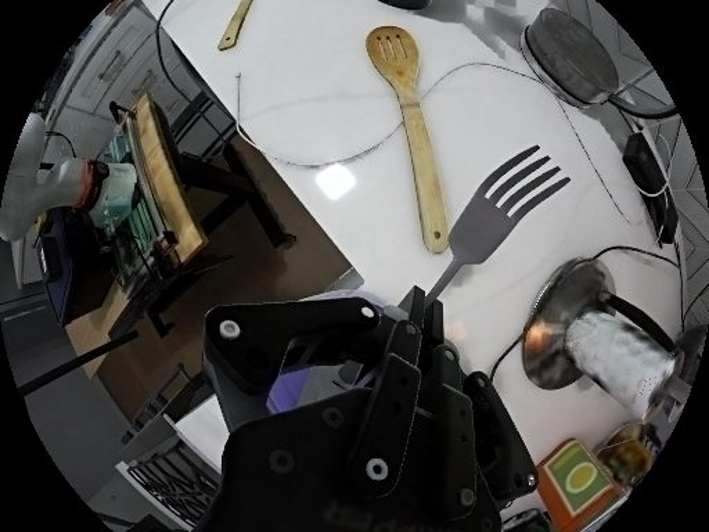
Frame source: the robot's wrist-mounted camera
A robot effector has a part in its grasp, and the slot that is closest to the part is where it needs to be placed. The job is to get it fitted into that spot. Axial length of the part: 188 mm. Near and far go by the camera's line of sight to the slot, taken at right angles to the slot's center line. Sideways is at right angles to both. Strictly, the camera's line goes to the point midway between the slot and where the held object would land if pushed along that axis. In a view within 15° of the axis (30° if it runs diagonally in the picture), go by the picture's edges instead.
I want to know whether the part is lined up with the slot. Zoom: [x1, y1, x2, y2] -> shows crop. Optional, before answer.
[270, 330, 410, 470]
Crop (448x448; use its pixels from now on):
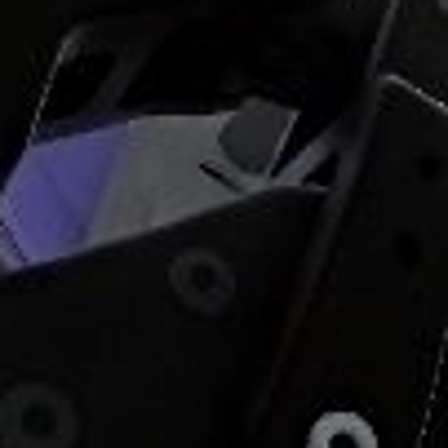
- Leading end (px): (242, 168)
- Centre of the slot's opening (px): (237, 189)
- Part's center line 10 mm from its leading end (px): (261, 150)
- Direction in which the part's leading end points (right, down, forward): [-0.46, 0.73, 0.50]
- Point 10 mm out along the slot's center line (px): (263, 164)
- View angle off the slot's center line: 57.9 deg
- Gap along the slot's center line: 3.4 mm
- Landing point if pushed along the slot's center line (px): (234, 176)
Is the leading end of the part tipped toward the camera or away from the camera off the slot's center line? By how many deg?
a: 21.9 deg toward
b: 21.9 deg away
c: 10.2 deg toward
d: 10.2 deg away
b
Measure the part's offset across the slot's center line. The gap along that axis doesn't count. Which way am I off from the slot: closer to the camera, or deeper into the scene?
Deeper into the scene.
